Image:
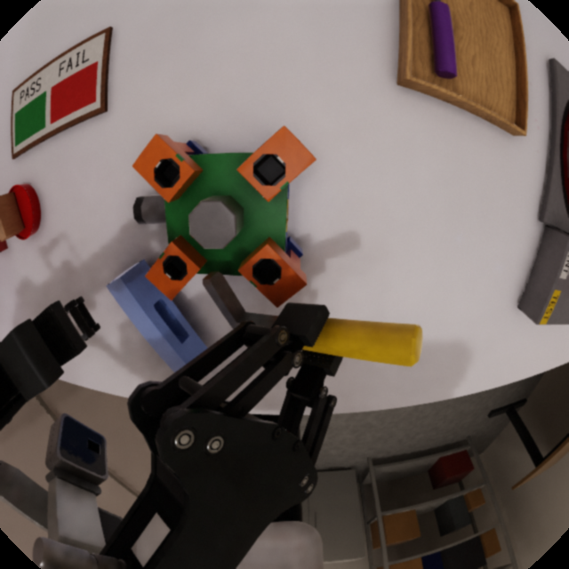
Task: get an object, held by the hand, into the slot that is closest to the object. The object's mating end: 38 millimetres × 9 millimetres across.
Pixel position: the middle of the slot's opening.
(171, 321)

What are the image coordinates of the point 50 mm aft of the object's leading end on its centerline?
(291, 308)

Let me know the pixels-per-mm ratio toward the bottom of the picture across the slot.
1.3

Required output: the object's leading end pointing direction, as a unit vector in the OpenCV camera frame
[-0.75, 0.00, 0.66]

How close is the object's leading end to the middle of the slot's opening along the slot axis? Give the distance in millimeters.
72 mm

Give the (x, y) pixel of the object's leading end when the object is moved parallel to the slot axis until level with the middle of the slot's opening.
(166, 310)

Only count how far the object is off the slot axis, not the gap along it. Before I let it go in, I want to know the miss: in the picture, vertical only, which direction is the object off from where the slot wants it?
Up

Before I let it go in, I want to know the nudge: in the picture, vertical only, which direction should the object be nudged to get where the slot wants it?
Down

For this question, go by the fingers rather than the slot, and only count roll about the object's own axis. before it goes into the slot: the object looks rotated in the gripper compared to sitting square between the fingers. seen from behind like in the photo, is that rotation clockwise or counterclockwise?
clockwise

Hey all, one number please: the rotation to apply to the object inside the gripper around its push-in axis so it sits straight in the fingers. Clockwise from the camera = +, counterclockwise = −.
-6.3°

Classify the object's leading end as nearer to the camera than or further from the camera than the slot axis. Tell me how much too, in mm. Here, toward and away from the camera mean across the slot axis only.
nearer, 4 mm

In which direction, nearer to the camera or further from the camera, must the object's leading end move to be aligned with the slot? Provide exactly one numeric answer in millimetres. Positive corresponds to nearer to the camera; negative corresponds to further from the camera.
-4

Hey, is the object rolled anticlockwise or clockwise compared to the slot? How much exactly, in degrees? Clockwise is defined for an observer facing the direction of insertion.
anticlockwise, 2.0°

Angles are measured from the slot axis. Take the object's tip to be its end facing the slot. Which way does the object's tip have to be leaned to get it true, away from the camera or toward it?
Toward

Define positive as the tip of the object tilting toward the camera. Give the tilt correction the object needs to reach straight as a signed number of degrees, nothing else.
5.0
